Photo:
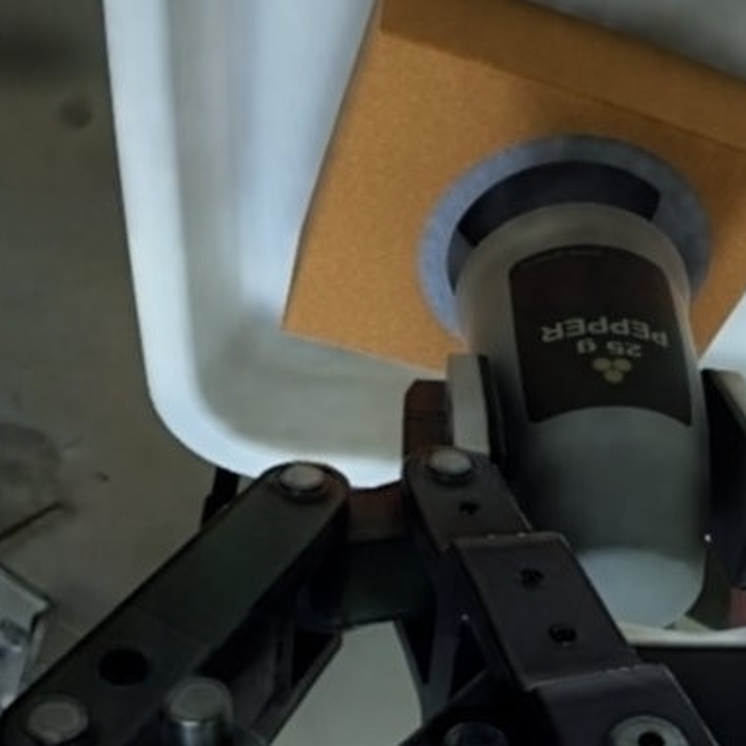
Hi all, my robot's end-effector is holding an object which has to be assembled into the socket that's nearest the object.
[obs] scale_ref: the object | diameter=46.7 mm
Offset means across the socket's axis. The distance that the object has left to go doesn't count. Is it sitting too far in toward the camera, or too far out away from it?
Too far out away from it

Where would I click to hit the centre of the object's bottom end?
[571, 297]

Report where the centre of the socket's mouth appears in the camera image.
[566, 263]

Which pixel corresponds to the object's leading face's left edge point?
[455, 314]

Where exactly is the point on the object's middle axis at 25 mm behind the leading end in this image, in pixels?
[583, 387]

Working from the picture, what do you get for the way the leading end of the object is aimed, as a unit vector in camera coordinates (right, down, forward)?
[0.05, -0.65, 0.76]

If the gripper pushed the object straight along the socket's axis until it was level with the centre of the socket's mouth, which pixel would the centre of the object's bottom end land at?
[570, 290]
